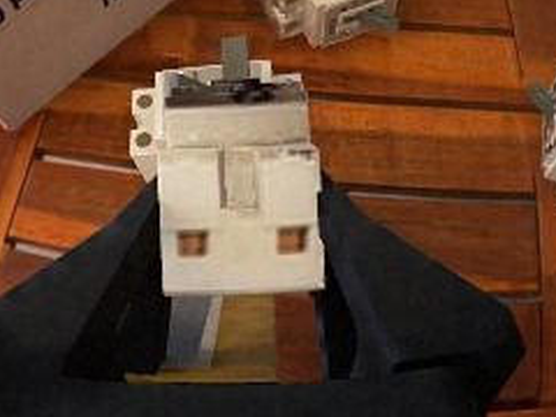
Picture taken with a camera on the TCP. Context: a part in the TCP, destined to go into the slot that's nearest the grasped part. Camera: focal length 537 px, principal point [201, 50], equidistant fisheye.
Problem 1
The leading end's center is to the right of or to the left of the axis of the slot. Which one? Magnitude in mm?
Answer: right, 29 mm
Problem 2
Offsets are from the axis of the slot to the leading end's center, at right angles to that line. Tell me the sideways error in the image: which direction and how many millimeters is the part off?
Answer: Right, 29 mm
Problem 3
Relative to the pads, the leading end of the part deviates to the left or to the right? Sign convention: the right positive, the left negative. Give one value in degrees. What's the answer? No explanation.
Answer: 1
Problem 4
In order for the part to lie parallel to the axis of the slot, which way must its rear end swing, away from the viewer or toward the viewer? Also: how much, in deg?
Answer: away, 5 degrees
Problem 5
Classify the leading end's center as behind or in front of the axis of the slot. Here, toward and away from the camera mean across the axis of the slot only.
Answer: in front
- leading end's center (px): [246, 250]
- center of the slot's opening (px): [154, 310]
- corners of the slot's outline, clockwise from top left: [52, 348], [128, 281], [222, 282], [196, 356]
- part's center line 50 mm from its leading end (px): [237, 81]
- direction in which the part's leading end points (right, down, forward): [0.06, 0.99, -0.11]
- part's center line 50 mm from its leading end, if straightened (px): [239, 82]
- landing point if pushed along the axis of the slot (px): [248, 316]
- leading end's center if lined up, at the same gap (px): [151, 248]
